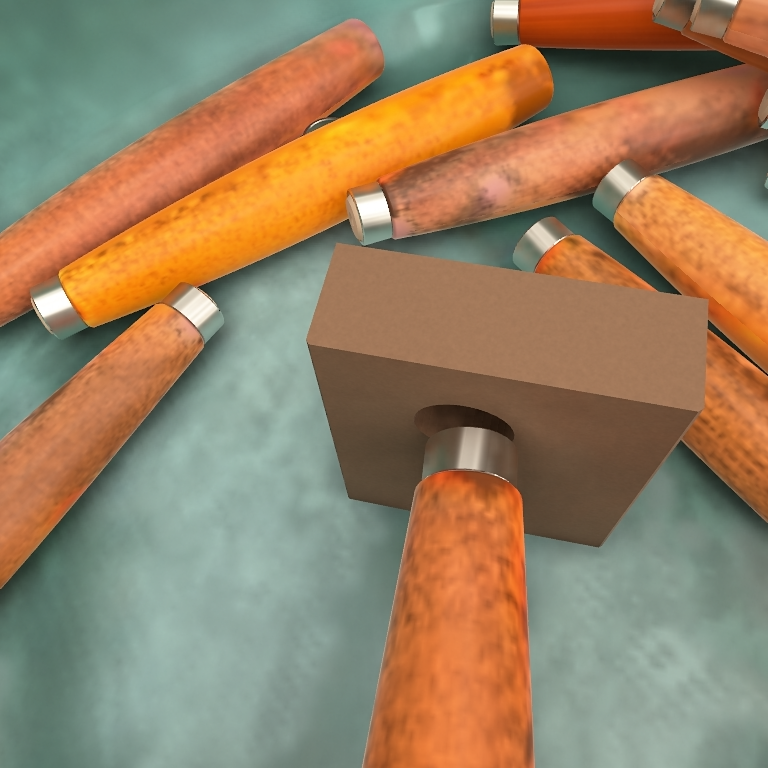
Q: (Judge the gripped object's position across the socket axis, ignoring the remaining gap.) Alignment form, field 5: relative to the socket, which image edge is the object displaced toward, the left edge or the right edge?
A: Right edge
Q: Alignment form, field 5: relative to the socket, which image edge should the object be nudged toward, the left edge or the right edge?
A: Left edge
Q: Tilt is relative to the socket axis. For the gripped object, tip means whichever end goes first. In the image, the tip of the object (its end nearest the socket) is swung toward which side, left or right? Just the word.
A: left
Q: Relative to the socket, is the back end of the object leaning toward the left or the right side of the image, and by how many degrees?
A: Toward the right side, 5 degrees
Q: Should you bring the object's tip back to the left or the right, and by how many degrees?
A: The right, 5°
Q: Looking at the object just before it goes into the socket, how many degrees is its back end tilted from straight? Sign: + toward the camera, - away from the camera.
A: +7°
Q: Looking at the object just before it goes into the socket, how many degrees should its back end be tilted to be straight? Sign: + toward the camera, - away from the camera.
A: -7°
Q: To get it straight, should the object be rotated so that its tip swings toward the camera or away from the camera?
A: Toward the camera
